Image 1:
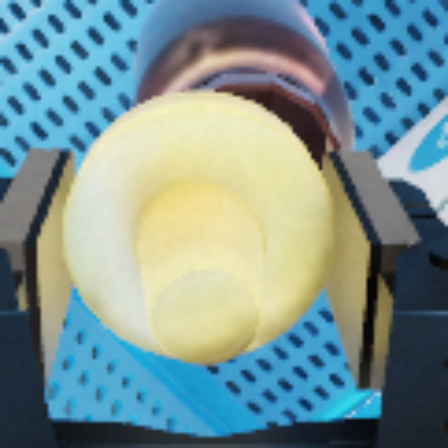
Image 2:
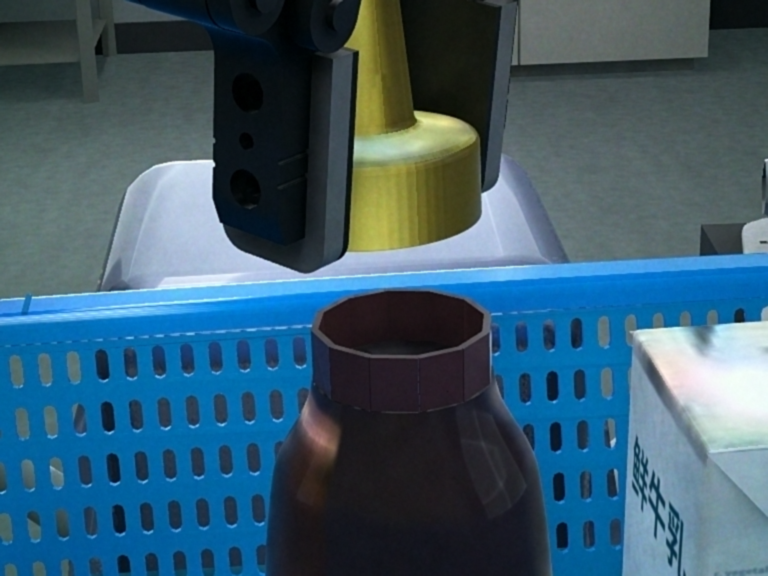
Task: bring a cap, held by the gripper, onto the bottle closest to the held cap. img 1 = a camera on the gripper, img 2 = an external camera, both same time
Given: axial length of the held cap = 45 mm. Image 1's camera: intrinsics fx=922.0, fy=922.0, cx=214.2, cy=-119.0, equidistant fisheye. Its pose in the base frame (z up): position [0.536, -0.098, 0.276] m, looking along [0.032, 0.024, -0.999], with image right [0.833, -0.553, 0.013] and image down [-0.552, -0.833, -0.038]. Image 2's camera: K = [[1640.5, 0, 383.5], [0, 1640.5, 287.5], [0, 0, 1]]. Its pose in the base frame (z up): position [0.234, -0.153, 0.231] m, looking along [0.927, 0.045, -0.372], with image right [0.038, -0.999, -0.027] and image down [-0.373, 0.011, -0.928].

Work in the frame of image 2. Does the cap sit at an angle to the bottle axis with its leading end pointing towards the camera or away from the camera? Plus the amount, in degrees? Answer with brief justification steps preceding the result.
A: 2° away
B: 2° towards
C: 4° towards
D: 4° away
If it were straight, the cap would be seen about 71° from end-on
It's seen about 73° from end-on
Its back end leans 73 - 71 = 2° away from the camera, so its leading end points towards the camera
Answer: B
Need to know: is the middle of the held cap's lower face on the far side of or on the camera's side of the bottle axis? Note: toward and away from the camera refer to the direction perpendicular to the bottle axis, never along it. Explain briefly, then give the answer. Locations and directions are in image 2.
Image 2: leading end at (369, 217), bottle at (401, 321)
Image 1: leading end at (198, 212), bottle at (250, 170)
Let g be the gap along the axis, d the offset away from image 2's camera, and s the offset to the right in image 2
s ≈ -5.4 mm
In image 2 it looks 18.6 mm out along the axis: 0.92 g + 0.39 d = 18.6
In image 1 it looks -9.5 mm across the axis (right is positive): 0.9 d + 0.43 s = -9.5
Solving: g = 23.6 mm, d = -8.0 mm
Answer: camera's side
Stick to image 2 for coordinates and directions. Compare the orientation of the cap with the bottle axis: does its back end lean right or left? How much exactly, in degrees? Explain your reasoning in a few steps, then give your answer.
Leading end at (369, 217)
30 mm back along its center line: (360, 50)
If it were straight, that would be at (363, 51)
The difference has a component of 3.3 px left
At about 5.83 px/mm, that's 3.3 / 5.83 = 0.6 mm
Its back end leans asin(0.6 / 30) = 1° that way, so its leading end points right
Answer: 1° left
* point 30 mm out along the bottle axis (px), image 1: (260, 222)
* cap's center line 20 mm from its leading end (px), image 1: (200, 251)
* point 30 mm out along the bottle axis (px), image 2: (397, 168)
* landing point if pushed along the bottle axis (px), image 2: (373, 339)
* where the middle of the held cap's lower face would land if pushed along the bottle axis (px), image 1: (198, 172)
